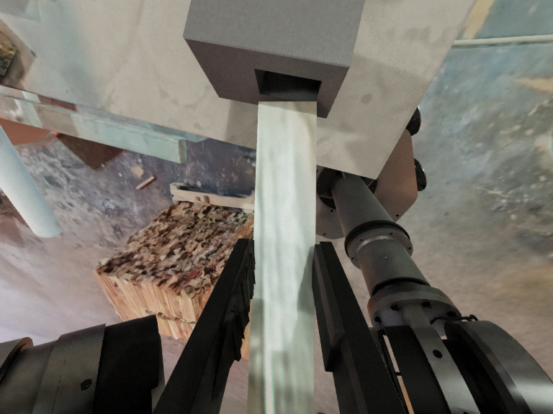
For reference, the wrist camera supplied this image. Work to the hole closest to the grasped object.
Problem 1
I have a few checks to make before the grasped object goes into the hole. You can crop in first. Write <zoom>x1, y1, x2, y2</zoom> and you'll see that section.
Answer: <zoom>190, 40, 530, 380</zoom>
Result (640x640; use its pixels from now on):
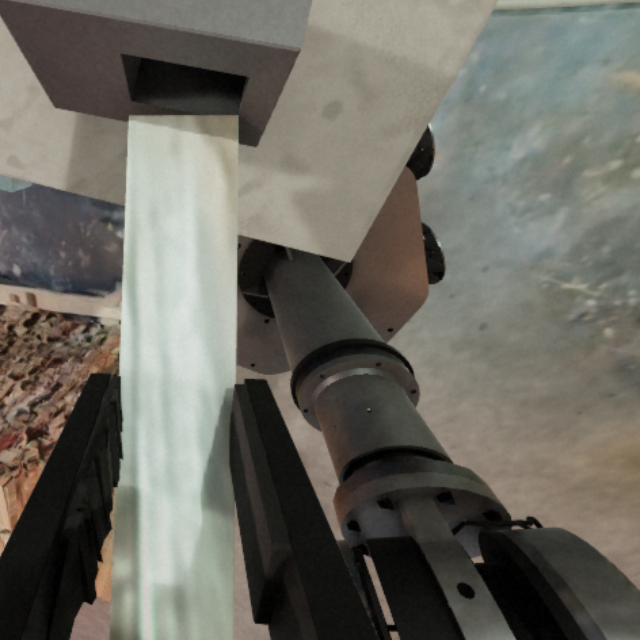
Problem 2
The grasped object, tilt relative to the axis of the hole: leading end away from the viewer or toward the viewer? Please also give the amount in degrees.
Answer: Away, 5°
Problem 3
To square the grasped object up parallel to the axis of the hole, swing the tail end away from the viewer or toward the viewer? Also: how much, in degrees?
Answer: Away, 5°
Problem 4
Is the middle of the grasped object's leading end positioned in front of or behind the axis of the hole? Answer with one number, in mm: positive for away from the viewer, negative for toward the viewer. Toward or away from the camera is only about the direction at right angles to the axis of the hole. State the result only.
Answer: 16.1
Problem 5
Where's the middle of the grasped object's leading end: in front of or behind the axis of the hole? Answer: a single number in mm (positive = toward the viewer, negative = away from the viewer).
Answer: -16.1
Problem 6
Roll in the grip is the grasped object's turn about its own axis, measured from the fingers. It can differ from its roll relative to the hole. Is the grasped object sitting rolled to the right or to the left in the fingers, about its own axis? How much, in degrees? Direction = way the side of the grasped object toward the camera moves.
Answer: Right, 1°
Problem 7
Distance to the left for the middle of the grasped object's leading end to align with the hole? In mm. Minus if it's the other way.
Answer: 3.0
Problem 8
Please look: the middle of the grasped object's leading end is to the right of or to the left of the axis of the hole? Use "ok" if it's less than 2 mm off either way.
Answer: Right
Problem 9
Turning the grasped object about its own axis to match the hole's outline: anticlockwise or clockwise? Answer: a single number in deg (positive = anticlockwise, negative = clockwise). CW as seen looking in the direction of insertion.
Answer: 0
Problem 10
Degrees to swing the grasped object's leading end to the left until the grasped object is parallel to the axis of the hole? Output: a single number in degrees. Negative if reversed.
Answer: -11
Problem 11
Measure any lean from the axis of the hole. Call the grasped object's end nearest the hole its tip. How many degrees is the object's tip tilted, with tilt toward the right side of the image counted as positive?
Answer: -11°
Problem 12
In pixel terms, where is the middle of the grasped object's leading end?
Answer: (182, 133)
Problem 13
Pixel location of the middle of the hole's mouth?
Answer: (183, 90)
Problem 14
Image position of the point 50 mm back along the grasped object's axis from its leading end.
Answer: (179, 264)
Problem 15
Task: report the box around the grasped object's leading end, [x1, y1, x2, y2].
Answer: [128, 114, 239, 149]
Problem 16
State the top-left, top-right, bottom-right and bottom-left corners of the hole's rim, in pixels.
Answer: (120, 53), (249, 77), (236, 121), (131, 101)
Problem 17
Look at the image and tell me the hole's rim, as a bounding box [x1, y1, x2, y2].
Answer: [120, 53, 249, 121]
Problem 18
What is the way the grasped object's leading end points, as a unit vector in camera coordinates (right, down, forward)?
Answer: [0.03, -1.00, 0.07]
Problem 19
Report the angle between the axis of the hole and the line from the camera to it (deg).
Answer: 55°
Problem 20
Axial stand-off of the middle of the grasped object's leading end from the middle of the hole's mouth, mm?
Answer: 4.5 mm
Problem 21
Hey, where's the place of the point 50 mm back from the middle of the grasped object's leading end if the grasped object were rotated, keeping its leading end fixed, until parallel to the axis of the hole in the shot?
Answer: (153, 262)
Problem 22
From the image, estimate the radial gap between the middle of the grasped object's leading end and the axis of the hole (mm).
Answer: 16.4 mm
